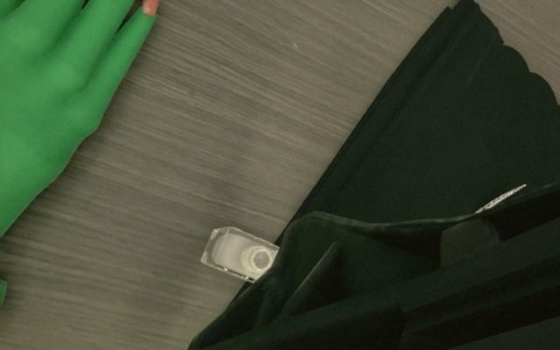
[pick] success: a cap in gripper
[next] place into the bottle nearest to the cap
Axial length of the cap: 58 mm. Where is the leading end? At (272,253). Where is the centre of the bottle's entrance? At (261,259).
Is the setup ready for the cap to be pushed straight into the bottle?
No. Tilt the cap's back end 10.3° toward the camera, pivoting on its leading end. Move the cap 3.1 mm down in the image and 4.0 mm toward the camera. Then push it straight in.

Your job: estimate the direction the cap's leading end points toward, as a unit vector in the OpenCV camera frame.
[-0.55, 0.09, 0.83]

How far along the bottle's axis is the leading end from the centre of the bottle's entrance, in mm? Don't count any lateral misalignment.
1.5 mm

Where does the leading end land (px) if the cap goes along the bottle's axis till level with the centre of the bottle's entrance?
(271,253)
